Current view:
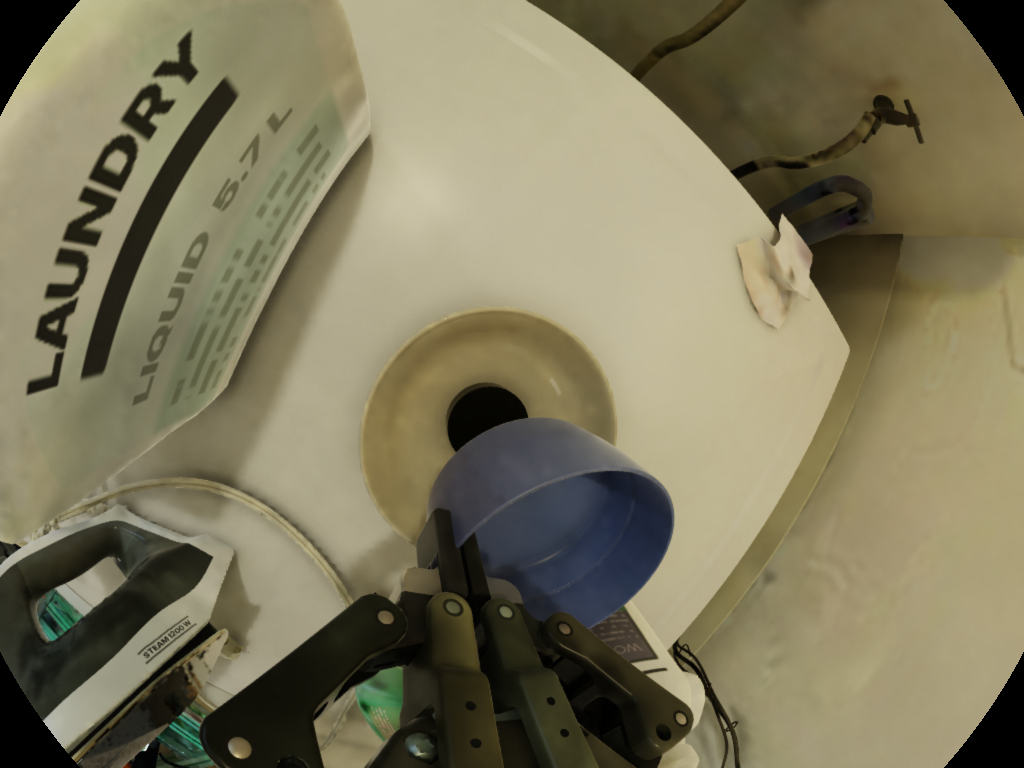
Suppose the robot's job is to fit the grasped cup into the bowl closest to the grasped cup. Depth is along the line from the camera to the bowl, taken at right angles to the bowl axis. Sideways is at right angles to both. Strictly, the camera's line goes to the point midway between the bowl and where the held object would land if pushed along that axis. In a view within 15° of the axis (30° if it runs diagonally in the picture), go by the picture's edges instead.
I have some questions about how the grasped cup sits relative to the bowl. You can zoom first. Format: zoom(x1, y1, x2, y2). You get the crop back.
zoom(220, 178, 810, 768)
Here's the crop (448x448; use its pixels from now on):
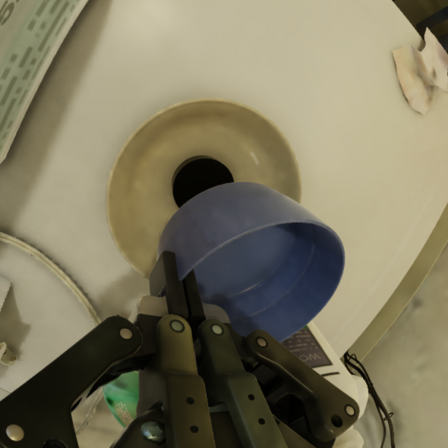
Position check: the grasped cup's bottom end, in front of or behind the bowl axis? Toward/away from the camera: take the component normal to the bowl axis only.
behind
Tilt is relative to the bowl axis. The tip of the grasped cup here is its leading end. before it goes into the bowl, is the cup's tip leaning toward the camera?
yes
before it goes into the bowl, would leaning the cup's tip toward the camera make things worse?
yes
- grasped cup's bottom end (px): [229, 245]
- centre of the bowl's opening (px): [210, 205]
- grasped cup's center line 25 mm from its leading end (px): [244, 270]
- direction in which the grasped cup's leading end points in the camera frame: [-0.33, -0.35, 0.88]
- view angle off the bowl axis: 23.1°
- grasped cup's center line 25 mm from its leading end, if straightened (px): [241, 264]
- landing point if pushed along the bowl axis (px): [222, 234]
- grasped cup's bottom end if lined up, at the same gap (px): [216, 215]
